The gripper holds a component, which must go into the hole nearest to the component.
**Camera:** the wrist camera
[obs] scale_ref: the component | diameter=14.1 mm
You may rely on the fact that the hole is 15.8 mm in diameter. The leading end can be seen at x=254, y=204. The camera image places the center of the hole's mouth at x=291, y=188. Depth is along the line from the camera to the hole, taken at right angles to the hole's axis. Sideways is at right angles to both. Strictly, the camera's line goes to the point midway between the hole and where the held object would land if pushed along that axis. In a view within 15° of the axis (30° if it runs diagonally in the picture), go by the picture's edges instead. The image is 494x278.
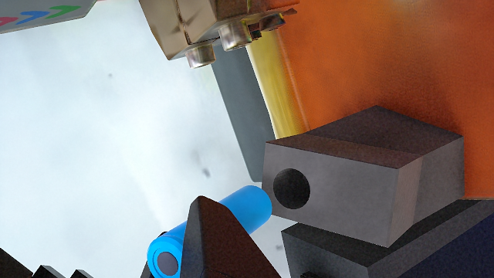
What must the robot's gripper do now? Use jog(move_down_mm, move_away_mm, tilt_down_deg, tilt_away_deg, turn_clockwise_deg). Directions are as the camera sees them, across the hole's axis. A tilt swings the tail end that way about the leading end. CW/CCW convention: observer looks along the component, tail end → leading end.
jog(-0.2, -0.8, -6, 2, 0)
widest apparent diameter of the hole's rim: 42 px
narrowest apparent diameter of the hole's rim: 36 px
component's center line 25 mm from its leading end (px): x=216, y=230
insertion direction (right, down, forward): [0.54, -0.11, 0.84]
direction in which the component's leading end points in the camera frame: [0.46, -0.20, 0.87]
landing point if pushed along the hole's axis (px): x=289, y=189
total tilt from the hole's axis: 7 degrees
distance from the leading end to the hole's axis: 1 mm
